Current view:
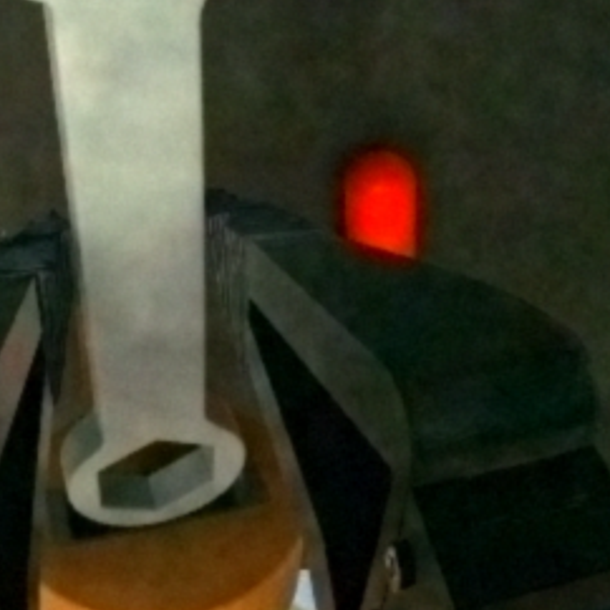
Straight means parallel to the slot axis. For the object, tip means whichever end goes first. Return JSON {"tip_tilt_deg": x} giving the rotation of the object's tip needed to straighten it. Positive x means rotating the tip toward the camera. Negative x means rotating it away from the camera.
{"tip_tilt_deg": 8}
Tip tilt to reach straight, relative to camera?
8° toward the camera.
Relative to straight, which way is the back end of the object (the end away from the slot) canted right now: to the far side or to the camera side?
Camera side
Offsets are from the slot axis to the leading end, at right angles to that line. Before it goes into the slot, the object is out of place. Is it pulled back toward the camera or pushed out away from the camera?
Pulled back
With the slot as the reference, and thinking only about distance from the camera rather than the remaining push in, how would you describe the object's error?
Closer to the camera than the target
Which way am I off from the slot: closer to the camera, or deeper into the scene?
Closer to the camera.
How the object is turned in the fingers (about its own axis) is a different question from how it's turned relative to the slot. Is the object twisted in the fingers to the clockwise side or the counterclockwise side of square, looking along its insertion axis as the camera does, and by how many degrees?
the counterclockwise side, 8 degrees
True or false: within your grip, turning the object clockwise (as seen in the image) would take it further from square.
False
